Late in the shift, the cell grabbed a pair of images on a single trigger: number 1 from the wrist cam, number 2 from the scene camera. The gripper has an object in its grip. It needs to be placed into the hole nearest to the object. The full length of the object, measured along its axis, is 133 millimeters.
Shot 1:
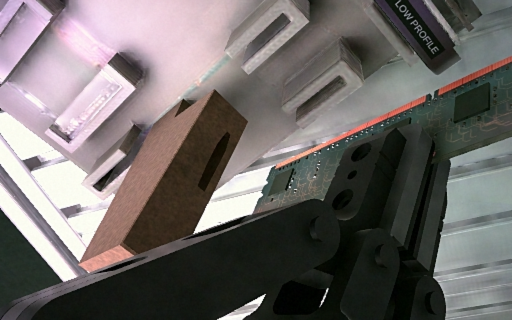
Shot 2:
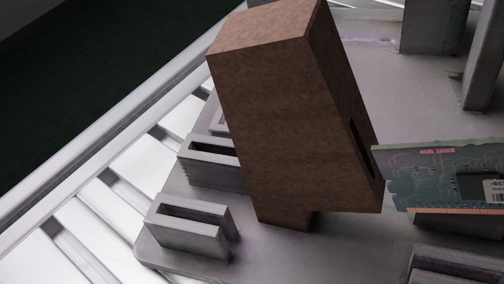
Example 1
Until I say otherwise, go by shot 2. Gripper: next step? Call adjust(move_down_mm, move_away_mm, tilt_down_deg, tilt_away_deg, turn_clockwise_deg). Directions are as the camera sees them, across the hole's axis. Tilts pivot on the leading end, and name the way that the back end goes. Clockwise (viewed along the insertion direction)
adjust(-9.5, 18.9, 1, 1, 0)
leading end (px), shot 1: (260, 196)
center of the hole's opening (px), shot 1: (215, 159)
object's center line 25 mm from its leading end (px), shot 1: (308, 176)
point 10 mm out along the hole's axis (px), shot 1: (231, 150)
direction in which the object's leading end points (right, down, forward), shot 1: [-0.65, 0.33, 0.68]
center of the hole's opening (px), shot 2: (363, 151)
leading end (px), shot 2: (385, 181)
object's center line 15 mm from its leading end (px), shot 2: (441, 180)
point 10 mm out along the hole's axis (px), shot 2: (393, 150)
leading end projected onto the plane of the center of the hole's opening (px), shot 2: (345, 181)
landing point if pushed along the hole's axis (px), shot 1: (241, 204)
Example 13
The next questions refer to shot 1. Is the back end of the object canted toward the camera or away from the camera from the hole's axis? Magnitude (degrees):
1° toward
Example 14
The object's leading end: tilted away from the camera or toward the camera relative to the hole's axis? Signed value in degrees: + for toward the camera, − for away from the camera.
-1
